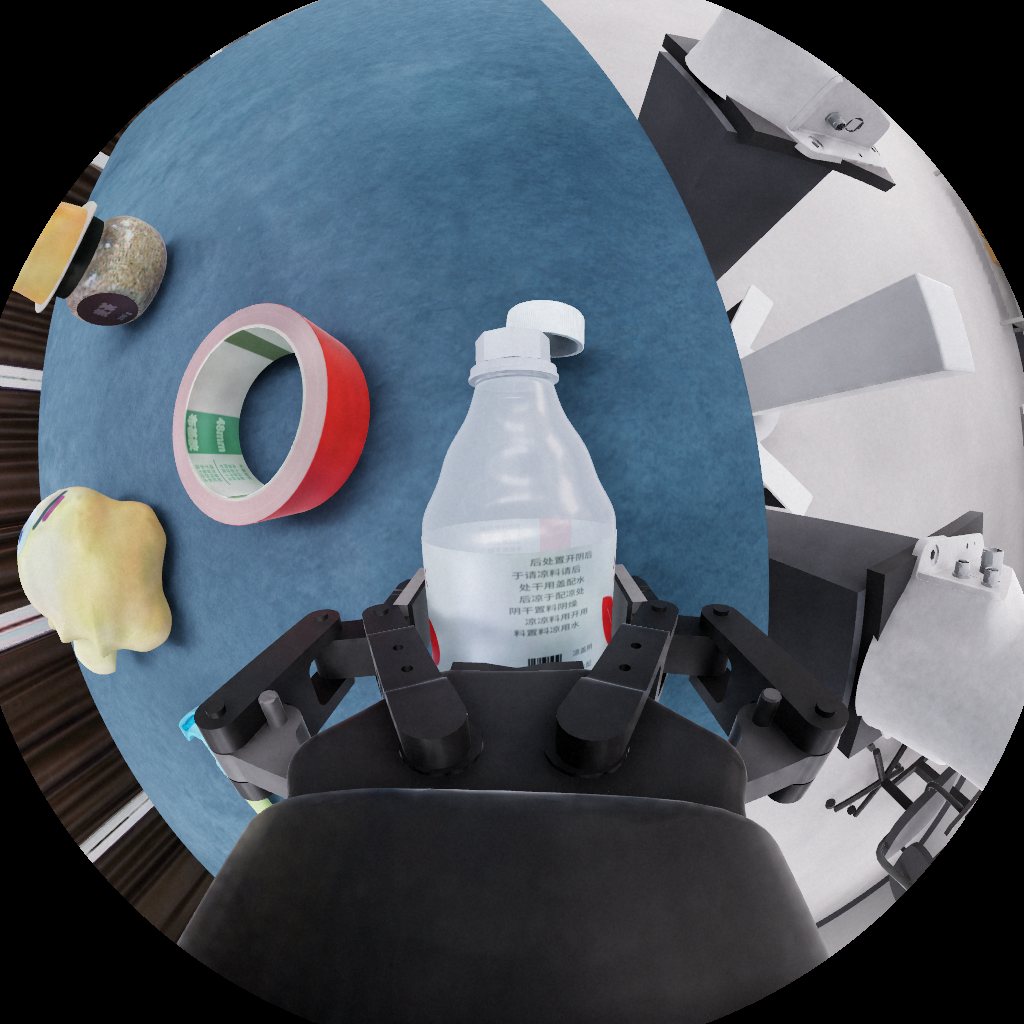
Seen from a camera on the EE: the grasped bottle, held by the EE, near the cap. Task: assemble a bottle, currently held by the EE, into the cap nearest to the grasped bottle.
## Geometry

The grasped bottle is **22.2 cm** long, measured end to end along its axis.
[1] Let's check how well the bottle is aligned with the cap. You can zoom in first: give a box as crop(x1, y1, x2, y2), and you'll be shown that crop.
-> crop(350, 210, 720, 580)
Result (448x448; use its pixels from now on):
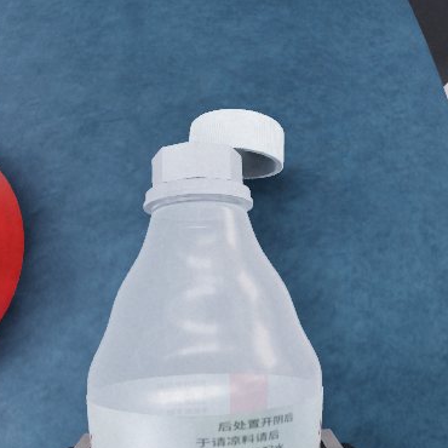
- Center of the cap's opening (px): (235, 164)
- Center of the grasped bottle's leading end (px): (196, 156)
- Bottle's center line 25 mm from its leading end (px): (199, 237)
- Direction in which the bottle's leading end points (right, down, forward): [-0.03, -0.99, -0.11]
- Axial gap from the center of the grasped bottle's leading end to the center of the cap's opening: 3.6 mm
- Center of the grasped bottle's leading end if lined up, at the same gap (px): (234, 174)
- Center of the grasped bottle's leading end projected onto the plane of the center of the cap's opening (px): (197, 145)
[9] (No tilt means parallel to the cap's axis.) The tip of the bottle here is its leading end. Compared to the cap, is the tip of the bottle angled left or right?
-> Left.
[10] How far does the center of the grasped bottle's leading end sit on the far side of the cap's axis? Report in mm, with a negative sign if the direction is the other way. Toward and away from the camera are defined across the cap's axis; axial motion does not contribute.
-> -14.8
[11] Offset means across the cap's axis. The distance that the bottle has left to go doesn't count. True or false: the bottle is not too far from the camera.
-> True
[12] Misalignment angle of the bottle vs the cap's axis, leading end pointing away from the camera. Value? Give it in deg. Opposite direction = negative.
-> 0
